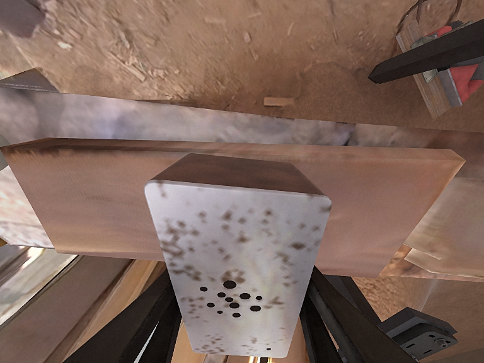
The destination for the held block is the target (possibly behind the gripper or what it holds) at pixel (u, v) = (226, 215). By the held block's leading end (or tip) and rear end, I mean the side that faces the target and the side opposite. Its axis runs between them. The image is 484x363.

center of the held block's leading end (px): (241, 243)
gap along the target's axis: 34.7 mm
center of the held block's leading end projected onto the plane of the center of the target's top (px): (242, 214)
